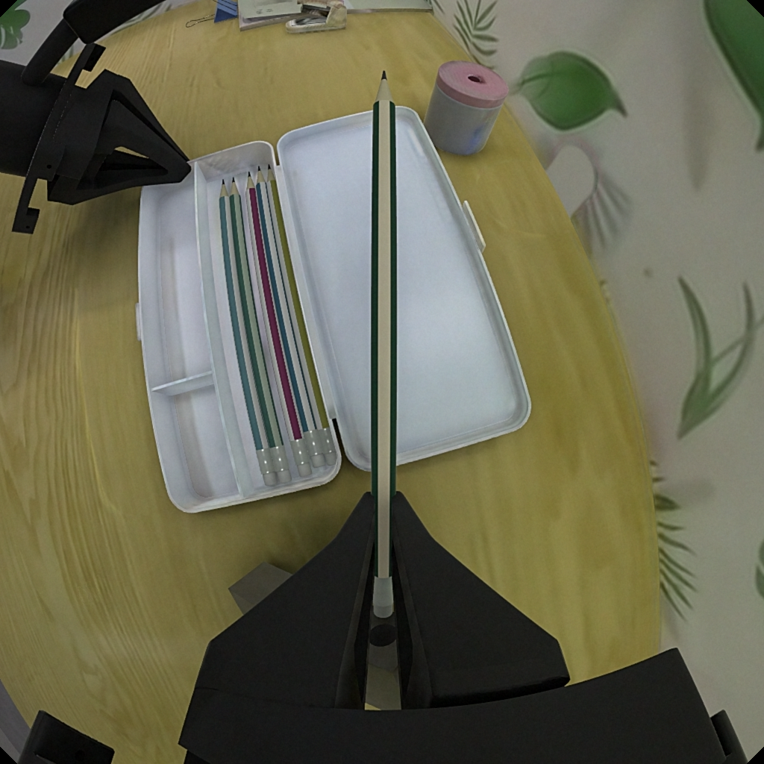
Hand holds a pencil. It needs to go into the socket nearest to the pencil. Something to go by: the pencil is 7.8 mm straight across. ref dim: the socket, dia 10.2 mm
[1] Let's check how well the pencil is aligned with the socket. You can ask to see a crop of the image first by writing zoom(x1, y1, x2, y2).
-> zoom(320, 550, 450, 680)
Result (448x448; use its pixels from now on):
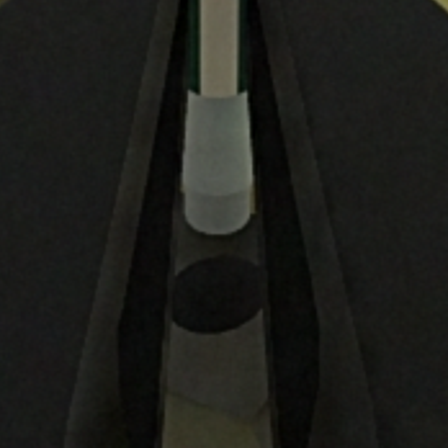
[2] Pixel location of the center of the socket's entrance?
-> [216, 294]
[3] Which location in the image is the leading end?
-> [217, 218]
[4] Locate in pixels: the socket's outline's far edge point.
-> [203, 258]
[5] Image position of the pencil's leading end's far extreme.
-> [210, 199]
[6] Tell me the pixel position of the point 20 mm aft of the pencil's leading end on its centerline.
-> [218, 63]
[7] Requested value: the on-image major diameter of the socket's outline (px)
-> 107 px
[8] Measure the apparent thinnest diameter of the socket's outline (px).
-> 76 px
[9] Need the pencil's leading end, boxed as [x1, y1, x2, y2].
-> [184, 198, 249, 238]
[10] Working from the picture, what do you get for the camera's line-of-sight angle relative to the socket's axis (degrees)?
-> 40°
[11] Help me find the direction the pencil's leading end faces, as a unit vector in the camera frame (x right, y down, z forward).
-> [0.00, 1.00, 0.07]
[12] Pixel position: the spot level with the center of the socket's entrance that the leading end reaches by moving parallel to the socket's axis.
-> [220, 228]
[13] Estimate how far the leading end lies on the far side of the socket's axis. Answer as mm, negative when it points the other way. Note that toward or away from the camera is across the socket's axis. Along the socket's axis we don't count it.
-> 8.7
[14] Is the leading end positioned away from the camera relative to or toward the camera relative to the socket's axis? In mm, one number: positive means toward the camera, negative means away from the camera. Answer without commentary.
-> -8.7
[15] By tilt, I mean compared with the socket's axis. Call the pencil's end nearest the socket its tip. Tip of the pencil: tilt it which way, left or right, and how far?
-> 13° to the right
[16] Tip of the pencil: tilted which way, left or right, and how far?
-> 13° to the left
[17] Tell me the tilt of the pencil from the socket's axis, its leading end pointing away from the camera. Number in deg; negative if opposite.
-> -5
